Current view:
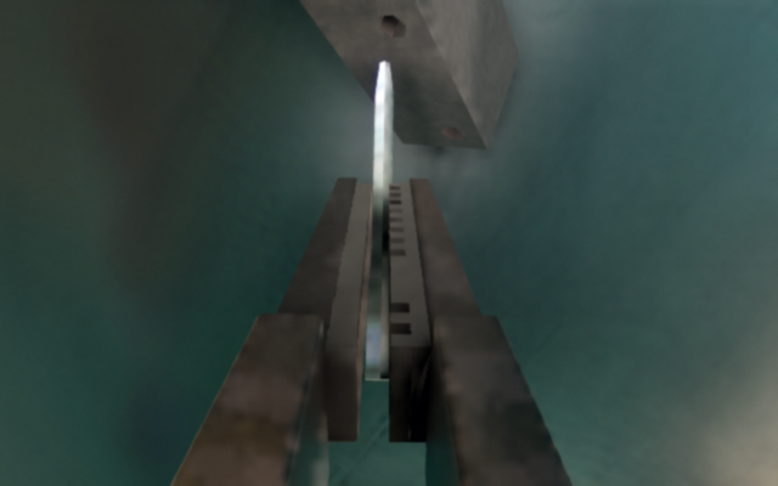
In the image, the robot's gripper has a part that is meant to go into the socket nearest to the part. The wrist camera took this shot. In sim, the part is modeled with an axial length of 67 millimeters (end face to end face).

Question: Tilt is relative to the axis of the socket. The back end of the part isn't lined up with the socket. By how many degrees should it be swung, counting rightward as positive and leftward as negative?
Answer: -17.8°
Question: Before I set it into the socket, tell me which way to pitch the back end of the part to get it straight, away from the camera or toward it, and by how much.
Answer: Away from the camera by 6.3°
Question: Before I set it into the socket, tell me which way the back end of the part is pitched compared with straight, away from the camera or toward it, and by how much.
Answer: Toward the camera by 6.3°
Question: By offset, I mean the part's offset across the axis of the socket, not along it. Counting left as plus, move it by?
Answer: 2 mm
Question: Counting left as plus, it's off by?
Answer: -2 mm
